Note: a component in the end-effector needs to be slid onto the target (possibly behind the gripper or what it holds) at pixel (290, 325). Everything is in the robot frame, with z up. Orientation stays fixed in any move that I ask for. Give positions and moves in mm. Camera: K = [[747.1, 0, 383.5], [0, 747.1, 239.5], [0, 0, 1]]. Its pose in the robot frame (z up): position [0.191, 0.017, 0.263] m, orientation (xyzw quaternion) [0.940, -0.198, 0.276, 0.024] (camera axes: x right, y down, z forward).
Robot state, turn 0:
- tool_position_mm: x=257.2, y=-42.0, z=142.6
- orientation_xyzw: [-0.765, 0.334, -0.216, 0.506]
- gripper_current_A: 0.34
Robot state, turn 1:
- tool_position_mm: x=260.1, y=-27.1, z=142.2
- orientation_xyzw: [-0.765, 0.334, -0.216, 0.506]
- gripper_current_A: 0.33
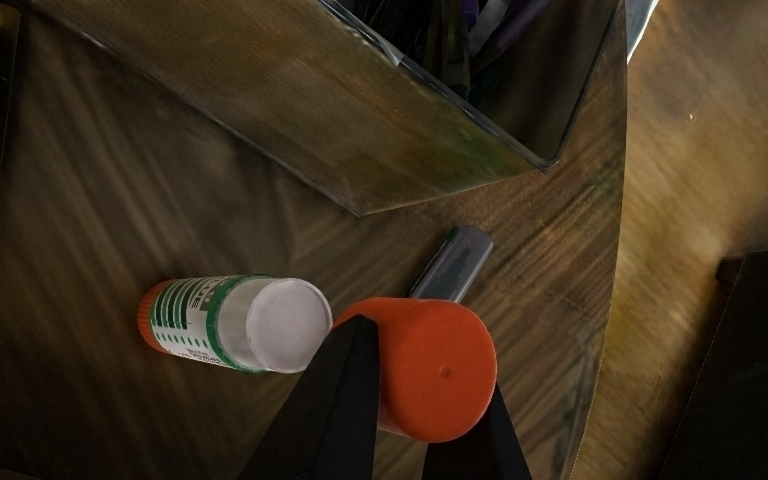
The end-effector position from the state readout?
x=260.1, y=-27.1, z=142.2
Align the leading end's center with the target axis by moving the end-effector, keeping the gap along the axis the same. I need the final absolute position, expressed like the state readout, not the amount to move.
x=259.6, y=-20.1, z=142.2
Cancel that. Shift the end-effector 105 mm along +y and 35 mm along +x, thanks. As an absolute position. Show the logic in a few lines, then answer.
Now at x=260.1, y=-27.1, z=142.2
Move by x=35.0, y=105.0, z=0.0
x: 260.1 + 35.0 = 295.1
y: -27.1 + 105.0 = 77.9
z: 142.2 + 0.0 = 142.2
Answer: x=295.1, y=77.9, z=142.2
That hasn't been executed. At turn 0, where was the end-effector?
x=257.2, y=-42.0, z=142.6
